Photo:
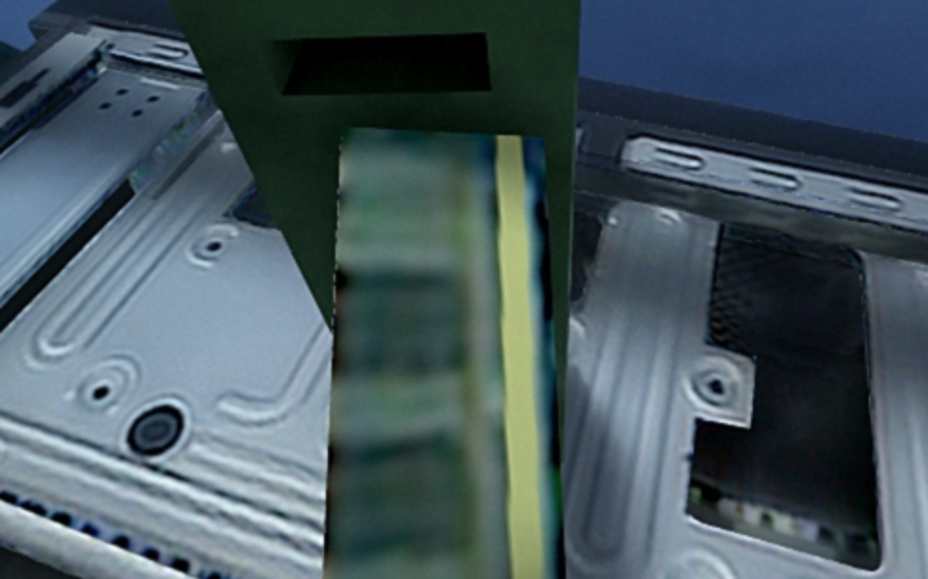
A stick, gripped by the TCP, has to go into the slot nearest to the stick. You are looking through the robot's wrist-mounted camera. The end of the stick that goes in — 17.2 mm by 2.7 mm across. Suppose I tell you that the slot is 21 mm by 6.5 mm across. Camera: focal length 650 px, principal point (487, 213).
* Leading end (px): (443, 137)
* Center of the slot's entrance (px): (377, 66)
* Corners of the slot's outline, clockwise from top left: (258, 40), (486, 32), (491, 91), (280, 96)
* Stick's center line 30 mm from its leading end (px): (447, 521)
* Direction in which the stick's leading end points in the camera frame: [-0.03, -0.96, 0.27]
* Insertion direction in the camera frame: [0.06, -0.75, 0.65]
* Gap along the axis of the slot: 9 mm
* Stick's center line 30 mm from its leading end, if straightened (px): (389, 506)
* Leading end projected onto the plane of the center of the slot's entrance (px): (453, 72)
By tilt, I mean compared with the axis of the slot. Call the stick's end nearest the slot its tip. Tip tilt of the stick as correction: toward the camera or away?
As correction, the tip should be tilted 23.7° away from the camera.
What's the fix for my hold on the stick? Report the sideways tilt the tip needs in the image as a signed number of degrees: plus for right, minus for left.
10.5°
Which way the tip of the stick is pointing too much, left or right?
It points too much to the left.
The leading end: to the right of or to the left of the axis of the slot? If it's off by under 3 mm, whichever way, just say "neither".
Right
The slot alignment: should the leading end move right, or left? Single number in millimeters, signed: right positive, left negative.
-7
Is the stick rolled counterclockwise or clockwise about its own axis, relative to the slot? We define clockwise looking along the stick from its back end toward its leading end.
Clockwise
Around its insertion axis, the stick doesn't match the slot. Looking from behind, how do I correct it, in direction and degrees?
Counter-clockwise by 18.3°
